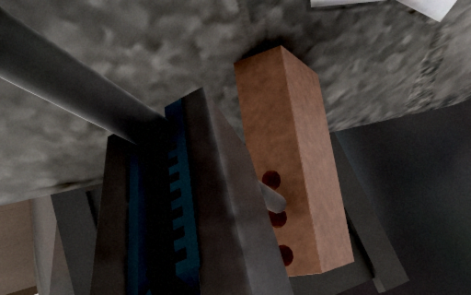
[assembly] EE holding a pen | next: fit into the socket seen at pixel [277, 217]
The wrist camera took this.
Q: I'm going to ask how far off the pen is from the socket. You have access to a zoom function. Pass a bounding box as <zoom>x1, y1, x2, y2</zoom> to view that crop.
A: <zoom>230, 150, 330, 250</zoom>
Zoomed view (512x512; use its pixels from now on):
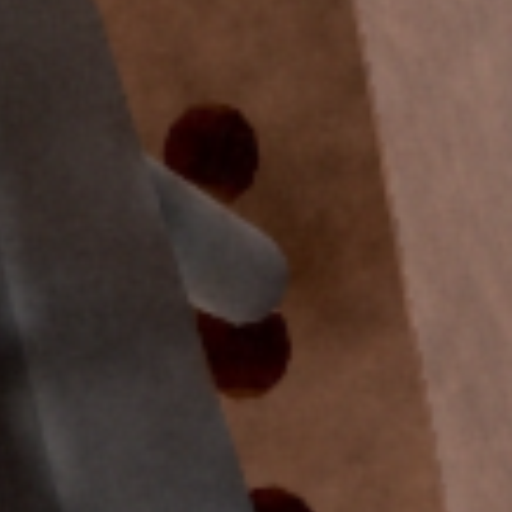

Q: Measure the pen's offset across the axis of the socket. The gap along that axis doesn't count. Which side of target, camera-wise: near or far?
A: Near.

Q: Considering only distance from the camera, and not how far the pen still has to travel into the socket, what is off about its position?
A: It is too close to the camera

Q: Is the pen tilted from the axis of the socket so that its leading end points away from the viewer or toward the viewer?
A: Away

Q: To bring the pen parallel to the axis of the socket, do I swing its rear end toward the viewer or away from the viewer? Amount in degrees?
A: Away, 10°

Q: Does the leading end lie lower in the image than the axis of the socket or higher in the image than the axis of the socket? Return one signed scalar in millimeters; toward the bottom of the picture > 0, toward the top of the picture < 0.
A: -5

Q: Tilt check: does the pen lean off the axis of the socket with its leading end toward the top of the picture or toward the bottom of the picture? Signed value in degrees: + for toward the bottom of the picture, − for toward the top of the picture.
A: 7

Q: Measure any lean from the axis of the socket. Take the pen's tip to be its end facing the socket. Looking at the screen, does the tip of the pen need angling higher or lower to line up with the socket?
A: Higher
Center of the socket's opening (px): (240, 345)
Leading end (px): (249, 280)
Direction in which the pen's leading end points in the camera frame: [0.33, 0.26, 0.91]
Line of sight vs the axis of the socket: 24°
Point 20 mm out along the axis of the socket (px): (130, 347)
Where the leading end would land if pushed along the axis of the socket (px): (274, 281)
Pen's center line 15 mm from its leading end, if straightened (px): (166, 277)
